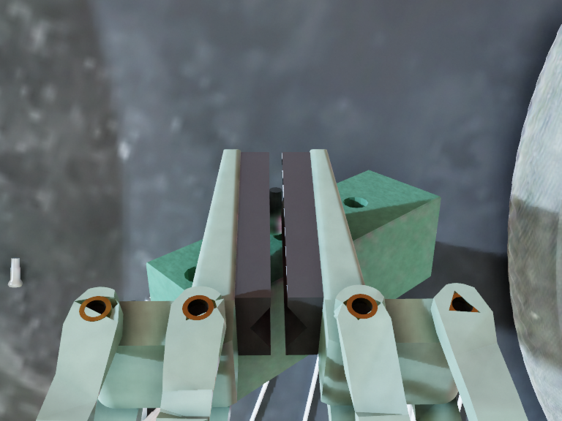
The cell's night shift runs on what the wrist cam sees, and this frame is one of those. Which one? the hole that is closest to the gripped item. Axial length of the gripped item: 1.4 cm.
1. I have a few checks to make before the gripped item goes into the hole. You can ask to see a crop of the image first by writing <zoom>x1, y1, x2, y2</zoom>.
<zoom>220, 170, 340, 290</zoom>
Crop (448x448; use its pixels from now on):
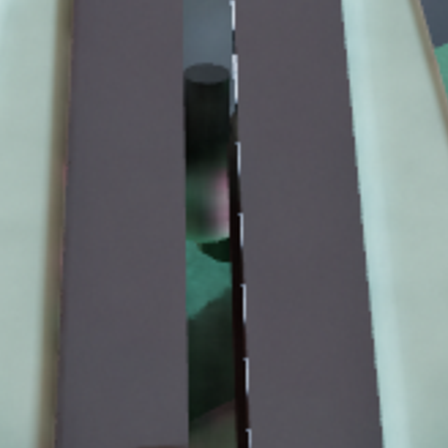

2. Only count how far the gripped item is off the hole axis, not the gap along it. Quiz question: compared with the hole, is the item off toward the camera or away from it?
Toward it

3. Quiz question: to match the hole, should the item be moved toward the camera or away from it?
Away from it

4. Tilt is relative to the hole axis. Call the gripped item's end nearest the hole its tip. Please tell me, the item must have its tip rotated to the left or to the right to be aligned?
To the right.

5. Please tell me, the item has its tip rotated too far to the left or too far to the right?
Too far to the left.
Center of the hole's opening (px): (245, 239)
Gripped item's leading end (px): (202, 228)
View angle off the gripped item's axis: 60°
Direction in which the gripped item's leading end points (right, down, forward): [-0.03, 0.89, 0.46]
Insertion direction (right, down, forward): [0.00, 0.89, 0.46]

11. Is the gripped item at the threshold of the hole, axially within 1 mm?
No
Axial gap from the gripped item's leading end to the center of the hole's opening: 3.9 mm
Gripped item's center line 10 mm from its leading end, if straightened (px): (201, 114)
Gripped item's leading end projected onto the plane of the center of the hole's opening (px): (203, 271)
